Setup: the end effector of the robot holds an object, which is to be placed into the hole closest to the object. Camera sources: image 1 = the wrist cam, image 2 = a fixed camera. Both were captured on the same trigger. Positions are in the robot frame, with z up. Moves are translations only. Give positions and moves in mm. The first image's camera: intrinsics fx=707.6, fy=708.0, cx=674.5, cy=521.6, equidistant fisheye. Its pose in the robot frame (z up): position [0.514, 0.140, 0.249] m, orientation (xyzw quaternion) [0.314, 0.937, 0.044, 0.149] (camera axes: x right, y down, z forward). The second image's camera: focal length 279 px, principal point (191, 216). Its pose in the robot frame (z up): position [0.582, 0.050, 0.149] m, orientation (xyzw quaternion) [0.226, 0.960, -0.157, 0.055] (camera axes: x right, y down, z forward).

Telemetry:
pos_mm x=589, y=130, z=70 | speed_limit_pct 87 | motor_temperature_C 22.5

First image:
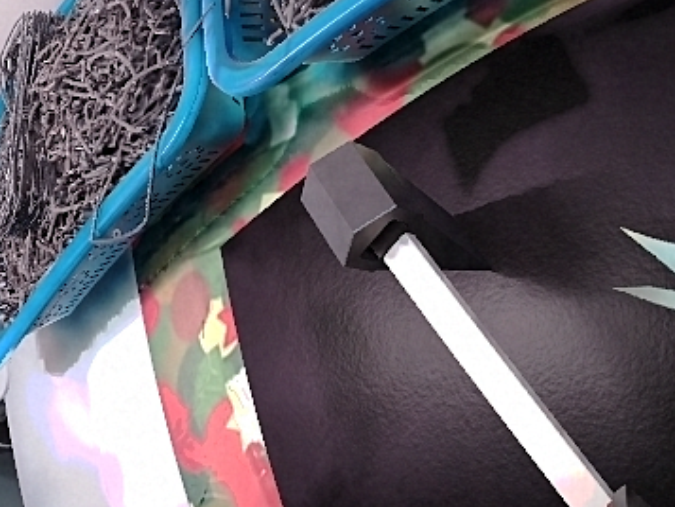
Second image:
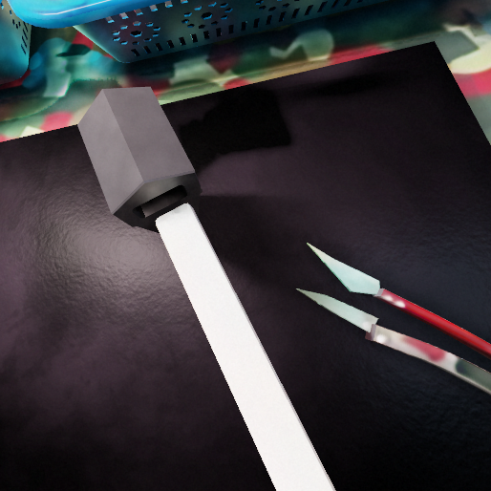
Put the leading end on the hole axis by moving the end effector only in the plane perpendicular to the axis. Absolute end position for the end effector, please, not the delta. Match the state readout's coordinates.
x=591, y=130, z=73
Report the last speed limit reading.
87%
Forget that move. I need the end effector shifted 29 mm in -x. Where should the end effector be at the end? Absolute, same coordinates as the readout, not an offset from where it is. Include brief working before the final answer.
Now at x=589, y=130, z=70
Move by x=-29, y=0, z=0
x: 589 - 29 = 560
y: 130 + 0 = 130
z: 70 + 0 = 70
Final answer: x=560, y=130, z=70
